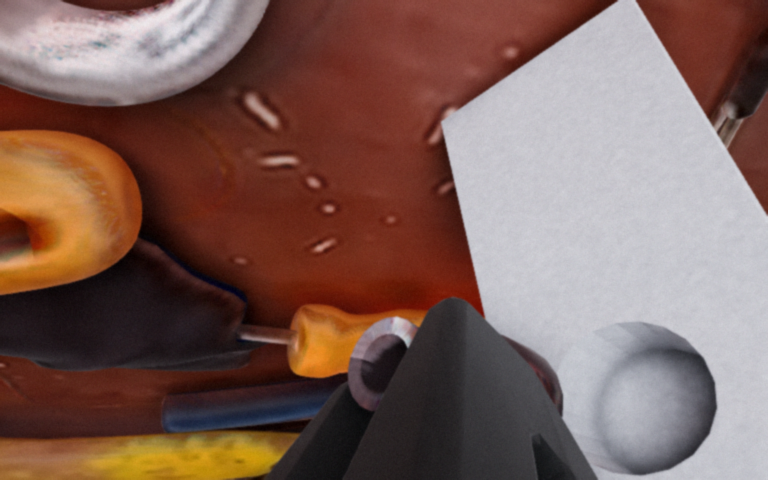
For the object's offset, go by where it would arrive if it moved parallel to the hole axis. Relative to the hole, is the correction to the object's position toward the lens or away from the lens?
Toward the lens

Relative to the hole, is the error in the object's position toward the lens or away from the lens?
Away from the lens

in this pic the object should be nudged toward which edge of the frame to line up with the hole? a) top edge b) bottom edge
a

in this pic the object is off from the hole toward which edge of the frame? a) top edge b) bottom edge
b

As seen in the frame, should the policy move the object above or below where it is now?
Above
